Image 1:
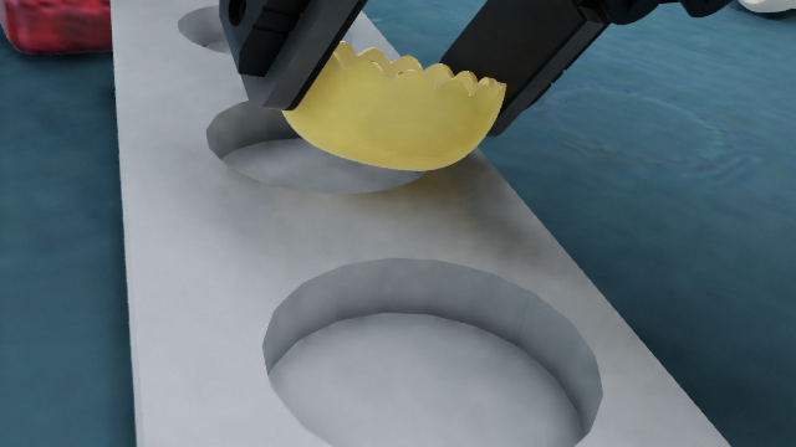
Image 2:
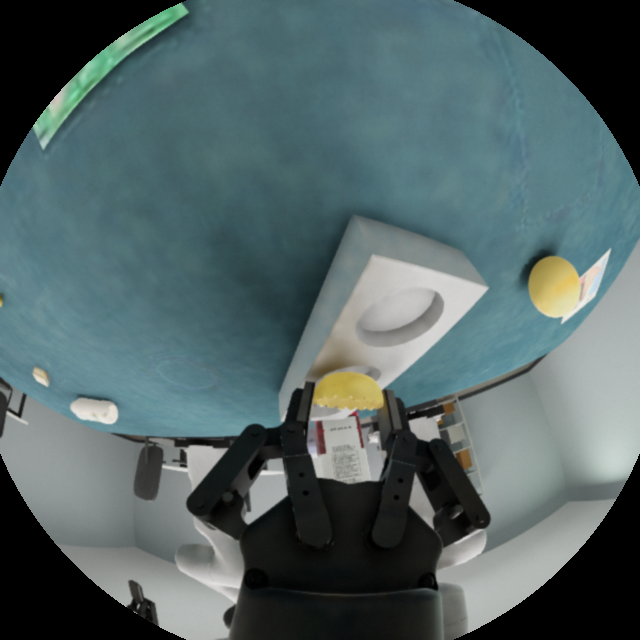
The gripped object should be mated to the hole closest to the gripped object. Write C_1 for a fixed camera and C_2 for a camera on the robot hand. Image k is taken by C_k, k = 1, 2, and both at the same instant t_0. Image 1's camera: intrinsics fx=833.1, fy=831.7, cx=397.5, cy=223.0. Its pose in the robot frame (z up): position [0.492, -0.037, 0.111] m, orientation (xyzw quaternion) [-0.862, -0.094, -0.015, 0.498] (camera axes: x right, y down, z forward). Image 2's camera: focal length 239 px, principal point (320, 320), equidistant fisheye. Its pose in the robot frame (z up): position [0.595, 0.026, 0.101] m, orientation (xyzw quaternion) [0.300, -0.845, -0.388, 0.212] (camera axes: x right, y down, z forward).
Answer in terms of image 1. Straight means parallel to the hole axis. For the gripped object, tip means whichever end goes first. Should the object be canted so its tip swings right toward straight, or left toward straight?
Right

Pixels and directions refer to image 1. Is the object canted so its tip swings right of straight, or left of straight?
Left

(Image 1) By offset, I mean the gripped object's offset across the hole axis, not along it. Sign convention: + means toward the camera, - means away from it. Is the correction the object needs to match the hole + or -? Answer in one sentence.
The correction is -.

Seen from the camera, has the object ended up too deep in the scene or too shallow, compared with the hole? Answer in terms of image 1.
Too shallow

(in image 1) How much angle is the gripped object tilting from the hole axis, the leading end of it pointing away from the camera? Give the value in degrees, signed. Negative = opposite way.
-15

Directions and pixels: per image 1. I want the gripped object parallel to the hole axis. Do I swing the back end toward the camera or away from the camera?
Toward
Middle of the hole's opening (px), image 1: (323, 138)
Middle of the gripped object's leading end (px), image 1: (371, 154)
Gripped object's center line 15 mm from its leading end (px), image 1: (386, 82)
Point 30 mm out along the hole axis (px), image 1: (334, 3)
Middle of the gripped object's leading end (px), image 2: (349, 376)
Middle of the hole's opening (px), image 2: (348, 381)
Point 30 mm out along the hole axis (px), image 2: (356, 419)
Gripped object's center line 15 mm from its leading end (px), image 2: (348, 398)
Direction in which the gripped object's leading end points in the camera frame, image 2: [0.11, -0.87, 0.47]
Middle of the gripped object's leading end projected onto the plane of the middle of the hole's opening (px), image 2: (348, 372)
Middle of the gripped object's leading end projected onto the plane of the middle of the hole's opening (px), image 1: (369, 169)

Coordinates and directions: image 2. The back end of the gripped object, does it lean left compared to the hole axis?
Yes

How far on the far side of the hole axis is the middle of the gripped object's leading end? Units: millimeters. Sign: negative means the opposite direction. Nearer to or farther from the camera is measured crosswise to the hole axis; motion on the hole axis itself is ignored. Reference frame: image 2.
-16.4

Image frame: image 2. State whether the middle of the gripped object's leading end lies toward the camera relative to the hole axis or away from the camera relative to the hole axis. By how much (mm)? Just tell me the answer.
Toward, 16.4 mm
